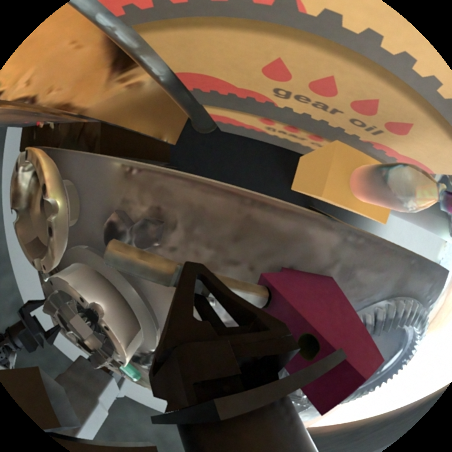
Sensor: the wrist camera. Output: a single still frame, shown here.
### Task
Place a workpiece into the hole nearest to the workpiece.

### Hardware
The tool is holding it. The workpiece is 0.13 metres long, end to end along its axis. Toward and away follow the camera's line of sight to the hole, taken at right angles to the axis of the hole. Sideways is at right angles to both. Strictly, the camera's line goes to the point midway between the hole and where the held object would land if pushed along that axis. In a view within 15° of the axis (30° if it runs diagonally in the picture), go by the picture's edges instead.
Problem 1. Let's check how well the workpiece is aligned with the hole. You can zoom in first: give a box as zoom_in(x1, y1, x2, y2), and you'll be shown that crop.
zoom_in(180, 240, 320, 380)
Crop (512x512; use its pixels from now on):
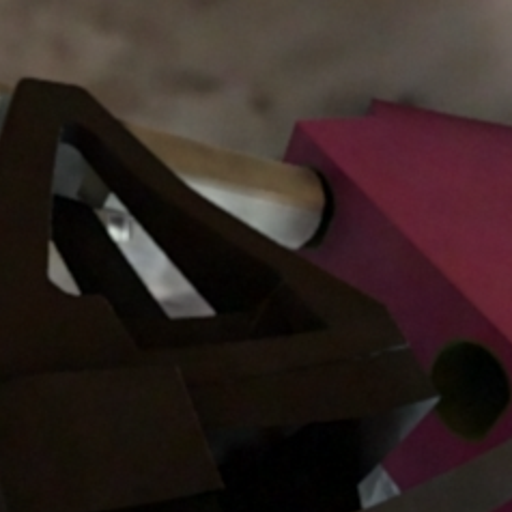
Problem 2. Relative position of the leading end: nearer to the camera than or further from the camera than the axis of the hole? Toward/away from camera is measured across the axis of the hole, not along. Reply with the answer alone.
nearer
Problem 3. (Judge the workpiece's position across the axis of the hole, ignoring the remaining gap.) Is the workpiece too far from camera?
No
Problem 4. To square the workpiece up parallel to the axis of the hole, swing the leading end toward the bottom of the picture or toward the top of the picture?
up
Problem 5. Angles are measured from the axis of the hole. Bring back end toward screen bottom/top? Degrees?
Toward screen bottom, 15.1°
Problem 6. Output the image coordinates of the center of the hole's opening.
[308, 207]
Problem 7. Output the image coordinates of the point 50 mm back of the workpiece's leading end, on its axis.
[107, 164]
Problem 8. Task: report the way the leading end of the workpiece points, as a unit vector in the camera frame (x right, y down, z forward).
[0.89, 0.34, 0.30]
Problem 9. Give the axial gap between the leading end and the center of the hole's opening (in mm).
3.6 mm
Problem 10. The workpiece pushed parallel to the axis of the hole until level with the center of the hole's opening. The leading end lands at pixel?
[313, 208]
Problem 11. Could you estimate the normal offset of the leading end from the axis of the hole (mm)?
2.1 mm
